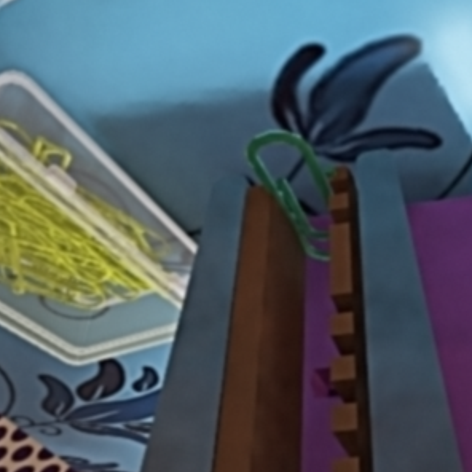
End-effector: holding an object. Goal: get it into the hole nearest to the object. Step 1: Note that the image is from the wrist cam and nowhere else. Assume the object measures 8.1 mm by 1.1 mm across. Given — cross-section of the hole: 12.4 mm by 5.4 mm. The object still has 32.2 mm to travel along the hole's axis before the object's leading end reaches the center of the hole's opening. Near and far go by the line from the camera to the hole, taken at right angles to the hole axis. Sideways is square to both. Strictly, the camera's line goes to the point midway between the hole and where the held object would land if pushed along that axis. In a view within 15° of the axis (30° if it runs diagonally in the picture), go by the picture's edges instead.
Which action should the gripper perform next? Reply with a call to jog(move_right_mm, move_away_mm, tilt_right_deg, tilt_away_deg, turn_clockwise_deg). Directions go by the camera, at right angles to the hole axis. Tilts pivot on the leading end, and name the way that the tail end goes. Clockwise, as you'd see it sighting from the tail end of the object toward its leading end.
jog(-7.5, -7.3, 3, 0, -1)
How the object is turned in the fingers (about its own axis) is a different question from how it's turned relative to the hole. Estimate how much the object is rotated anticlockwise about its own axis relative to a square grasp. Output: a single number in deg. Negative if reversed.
-1
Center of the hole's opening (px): [343, 380]
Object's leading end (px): [338, 257]
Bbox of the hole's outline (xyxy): [310, 362, 378, 398]
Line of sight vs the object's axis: 27 degrees
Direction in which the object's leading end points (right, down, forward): [0.21, 0.46, 0.86]
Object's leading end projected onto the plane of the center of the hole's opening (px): [363, 328]
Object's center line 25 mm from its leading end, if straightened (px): [302, 152]
